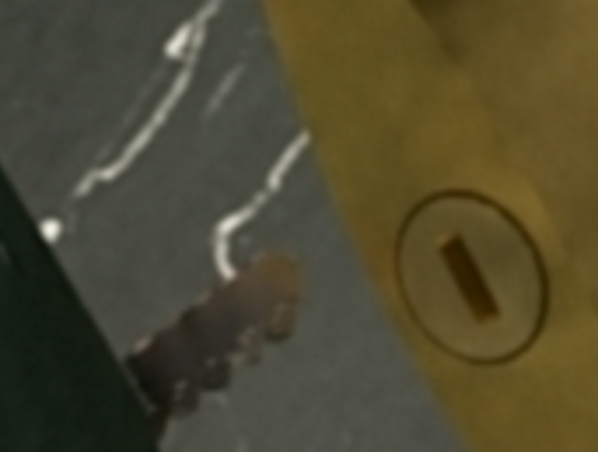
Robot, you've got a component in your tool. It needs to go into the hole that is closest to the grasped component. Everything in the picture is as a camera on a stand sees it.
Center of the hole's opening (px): (469, 279)
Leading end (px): (291, 269)
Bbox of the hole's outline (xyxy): [433, 229, 505, 328]
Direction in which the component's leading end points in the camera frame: [0.57, -0.54, 0.62]
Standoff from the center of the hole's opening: 10.8 mm
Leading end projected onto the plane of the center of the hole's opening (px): (388, 212)
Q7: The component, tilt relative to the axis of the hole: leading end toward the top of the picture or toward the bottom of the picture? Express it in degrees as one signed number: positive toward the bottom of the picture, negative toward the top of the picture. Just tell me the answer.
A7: -5
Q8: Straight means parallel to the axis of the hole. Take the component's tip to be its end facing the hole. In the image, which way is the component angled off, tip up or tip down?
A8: Tip up
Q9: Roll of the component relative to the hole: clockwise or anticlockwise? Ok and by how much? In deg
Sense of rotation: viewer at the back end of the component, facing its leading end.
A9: Anticlockwise, 2°
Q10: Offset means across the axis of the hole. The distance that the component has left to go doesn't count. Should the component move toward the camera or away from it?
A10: toward
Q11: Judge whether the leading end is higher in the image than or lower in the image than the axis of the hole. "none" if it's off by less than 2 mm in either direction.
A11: Higher
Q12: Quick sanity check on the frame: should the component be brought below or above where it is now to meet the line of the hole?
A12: Below
